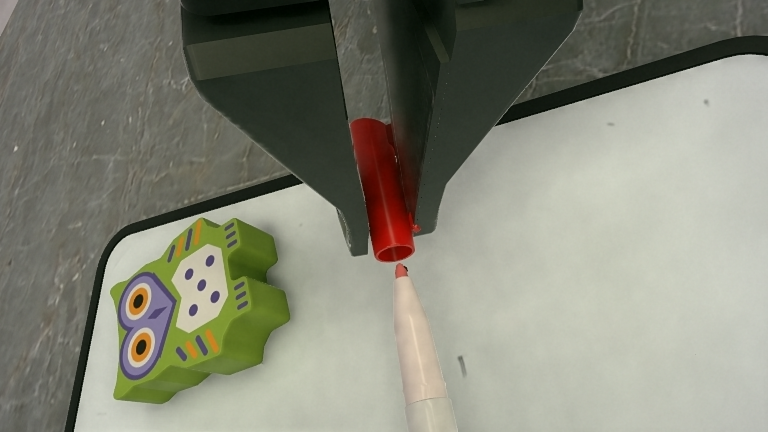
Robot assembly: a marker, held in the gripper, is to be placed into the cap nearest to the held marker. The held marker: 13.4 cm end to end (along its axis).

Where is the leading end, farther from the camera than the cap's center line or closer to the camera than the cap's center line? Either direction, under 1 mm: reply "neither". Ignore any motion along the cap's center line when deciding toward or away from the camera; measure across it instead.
closer

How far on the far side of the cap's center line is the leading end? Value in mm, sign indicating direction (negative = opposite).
-6.7
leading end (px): [399, 263]
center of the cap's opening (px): [395, 253]
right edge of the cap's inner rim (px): [412, 250]
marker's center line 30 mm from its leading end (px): [425, 390]
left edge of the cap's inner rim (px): [378, 257]
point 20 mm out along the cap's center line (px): [411, 329]
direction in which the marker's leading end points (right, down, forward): [-0.17, -0.86, 0.49]
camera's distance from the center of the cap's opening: 14.5 cm
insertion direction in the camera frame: [-0.18, -0.87, 0.47]
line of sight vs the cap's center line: 66°
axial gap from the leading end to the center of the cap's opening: 5.7 mm
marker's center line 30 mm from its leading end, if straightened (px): [426, 390]
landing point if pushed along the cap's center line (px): [395, 242]
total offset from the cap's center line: 6.8 mm
